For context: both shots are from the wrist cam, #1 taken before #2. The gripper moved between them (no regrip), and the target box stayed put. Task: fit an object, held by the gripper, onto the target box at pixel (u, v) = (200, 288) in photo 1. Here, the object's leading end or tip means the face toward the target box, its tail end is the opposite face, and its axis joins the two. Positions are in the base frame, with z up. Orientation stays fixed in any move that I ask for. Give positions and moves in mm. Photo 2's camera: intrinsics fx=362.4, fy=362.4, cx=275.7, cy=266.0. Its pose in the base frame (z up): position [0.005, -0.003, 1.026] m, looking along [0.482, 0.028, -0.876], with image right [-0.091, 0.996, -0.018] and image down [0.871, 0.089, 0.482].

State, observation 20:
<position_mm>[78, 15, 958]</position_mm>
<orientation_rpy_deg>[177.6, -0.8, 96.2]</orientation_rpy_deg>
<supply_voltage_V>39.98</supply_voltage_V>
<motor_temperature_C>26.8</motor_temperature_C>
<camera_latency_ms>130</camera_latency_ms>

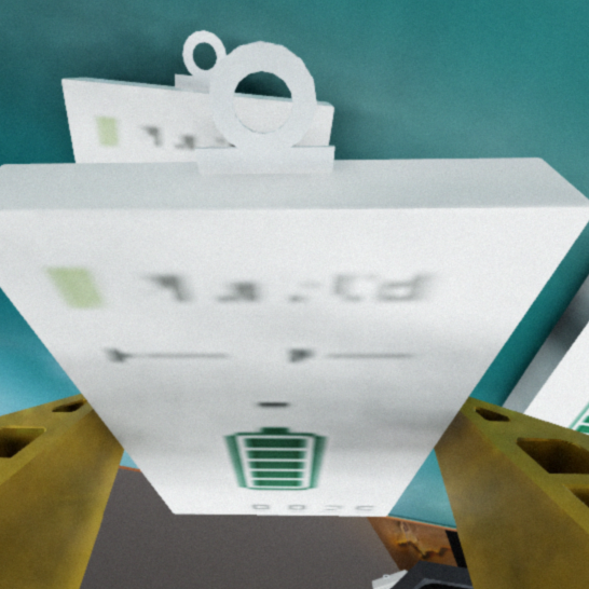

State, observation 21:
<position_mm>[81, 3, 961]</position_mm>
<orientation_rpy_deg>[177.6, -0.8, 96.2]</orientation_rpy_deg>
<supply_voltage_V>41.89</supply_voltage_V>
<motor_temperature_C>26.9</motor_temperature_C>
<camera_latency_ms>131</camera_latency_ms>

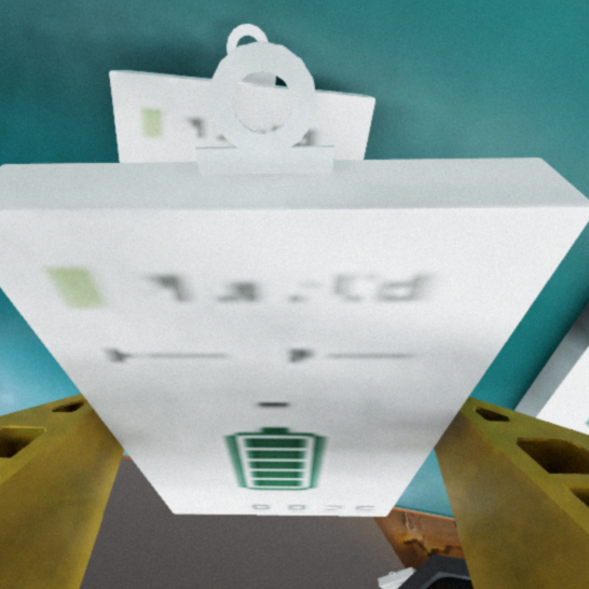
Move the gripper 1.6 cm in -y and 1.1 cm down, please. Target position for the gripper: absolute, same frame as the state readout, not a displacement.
[81, -13, 950]
